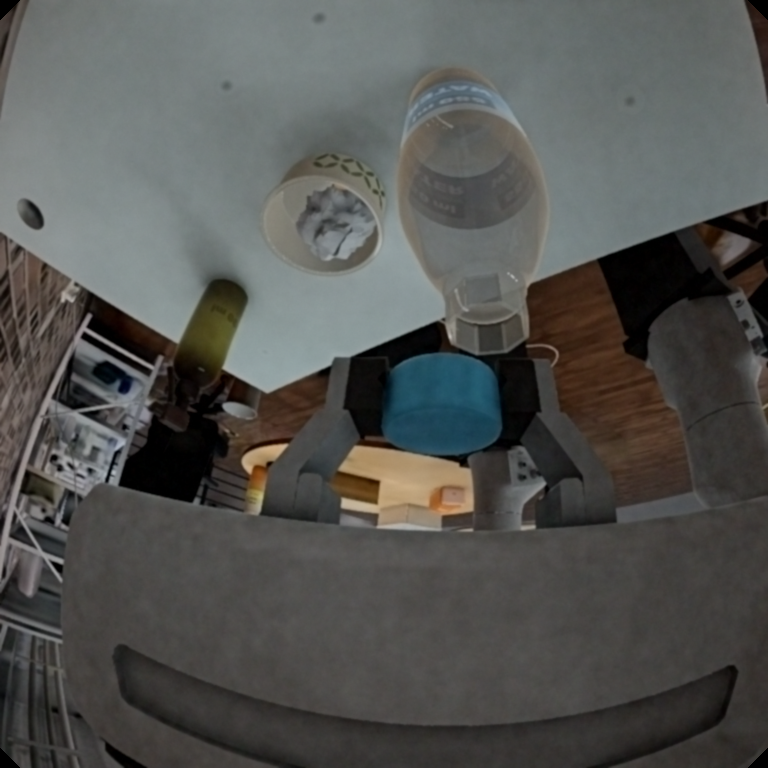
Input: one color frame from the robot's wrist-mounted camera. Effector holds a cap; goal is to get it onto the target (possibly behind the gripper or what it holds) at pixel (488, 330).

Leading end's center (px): (441, 385)
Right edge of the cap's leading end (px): (497, 382)
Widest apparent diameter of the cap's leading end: 112 px
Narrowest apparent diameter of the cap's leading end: 60 px
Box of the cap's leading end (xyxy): [385, 350, 497, 411]
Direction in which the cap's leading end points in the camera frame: [0.08, -0.85, 0.53]
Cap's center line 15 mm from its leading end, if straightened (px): (439, 436)
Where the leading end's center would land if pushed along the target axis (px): (442, 337)

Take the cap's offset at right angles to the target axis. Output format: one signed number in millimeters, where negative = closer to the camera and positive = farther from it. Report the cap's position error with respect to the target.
2.8

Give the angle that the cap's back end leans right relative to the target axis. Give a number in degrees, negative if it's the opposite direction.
+1.9

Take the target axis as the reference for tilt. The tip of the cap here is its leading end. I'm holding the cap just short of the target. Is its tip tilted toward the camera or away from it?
Away from the camera.
